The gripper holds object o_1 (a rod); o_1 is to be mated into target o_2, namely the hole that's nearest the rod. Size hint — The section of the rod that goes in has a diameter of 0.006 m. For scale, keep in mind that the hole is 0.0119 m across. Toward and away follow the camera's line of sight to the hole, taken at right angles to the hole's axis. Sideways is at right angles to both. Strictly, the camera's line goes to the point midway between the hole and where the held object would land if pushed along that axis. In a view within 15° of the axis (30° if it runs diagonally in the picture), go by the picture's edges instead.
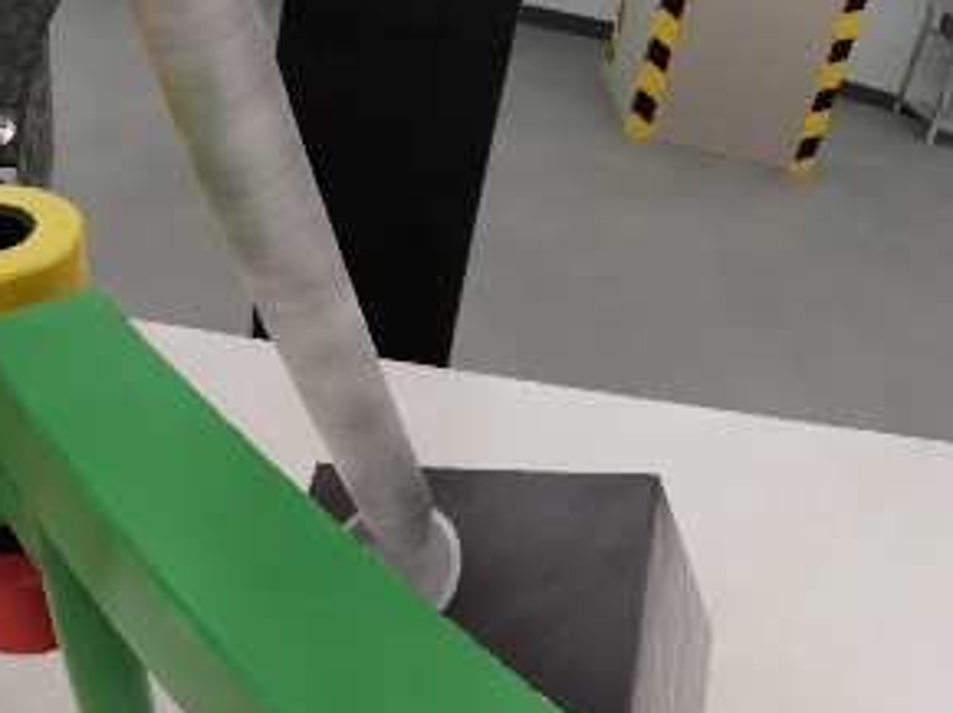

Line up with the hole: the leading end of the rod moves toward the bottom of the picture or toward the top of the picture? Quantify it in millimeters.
Down, 3 mm

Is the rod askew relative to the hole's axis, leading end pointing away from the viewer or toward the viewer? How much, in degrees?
Away, 3°

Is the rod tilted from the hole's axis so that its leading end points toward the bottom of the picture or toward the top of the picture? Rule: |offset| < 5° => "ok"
Down

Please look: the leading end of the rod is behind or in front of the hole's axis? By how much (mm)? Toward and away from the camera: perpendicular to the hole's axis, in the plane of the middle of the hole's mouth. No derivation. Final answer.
0 mm

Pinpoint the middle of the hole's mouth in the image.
[388, 568]

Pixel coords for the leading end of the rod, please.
[411, 537]

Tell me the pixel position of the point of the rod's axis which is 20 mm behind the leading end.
[347, 398]

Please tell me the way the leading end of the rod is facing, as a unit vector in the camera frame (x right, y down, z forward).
[0.06, 0.64, 0.77]

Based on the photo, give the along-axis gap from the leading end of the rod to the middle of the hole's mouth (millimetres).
1 mm

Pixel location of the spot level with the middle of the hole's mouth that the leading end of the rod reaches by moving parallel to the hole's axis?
[415, 541]

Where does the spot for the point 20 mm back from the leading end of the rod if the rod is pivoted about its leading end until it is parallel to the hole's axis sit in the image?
[304, 421]

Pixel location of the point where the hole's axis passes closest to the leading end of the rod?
[384, 564]

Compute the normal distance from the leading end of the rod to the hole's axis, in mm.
3 mm
